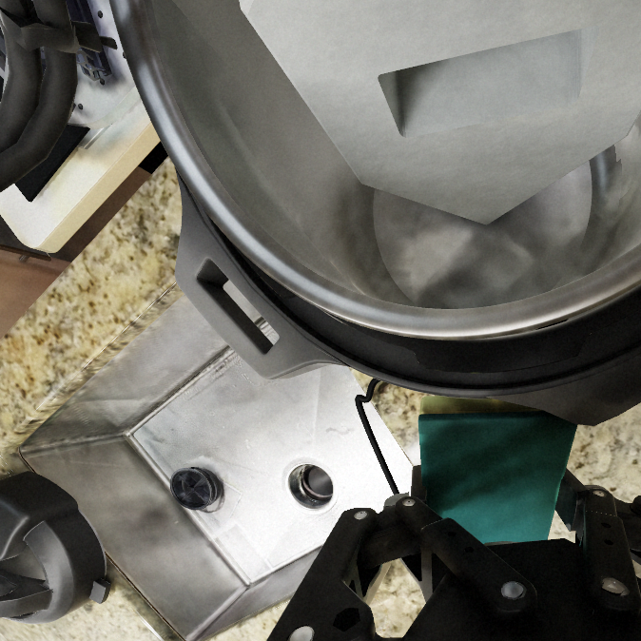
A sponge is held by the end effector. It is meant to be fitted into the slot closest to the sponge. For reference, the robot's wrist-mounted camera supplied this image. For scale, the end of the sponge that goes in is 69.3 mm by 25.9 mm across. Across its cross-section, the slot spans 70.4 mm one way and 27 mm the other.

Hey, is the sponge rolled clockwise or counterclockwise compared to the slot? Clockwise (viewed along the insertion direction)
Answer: clockwise
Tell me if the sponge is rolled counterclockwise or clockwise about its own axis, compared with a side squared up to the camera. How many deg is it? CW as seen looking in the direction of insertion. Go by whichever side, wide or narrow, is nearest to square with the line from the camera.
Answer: clockwise, 12.6 degrees
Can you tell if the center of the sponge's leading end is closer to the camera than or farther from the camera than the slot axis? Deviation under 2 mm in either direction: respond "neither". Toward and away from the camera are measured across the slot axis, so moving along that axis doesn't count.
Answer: neither
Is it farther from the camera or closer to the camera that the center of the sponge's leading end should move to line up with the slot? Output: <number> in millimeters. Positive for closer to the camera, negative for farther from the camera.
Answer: 0
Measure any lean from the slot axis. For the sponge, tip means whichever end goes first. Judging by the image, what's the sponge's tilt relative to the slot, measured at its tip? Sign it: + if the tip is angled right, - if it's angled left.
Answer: 6.2°
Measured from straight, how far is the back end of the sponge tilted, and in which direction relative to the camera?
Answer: 18.6°, away from the camera
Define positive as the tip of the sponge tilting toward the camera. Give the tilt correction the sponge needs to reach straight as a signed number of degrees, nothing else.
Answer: -18.6
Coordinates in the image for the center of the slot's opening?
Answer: (484, 90)
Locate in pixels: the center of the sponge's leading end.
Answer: (494, 403)
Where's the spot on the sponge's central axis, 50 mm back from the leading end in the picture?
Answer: (487, 487)
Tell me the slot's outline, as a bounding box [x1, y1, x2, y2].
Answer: [376, 21, 603, 139]
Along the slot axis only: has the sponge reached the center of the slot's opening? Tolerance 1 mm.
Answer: no
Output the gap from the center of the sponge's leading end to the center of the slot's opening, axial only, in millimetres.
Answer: 113 mm
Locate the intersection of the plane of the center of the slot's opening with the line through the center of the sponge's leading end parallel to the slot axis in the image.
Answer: (484, 91)
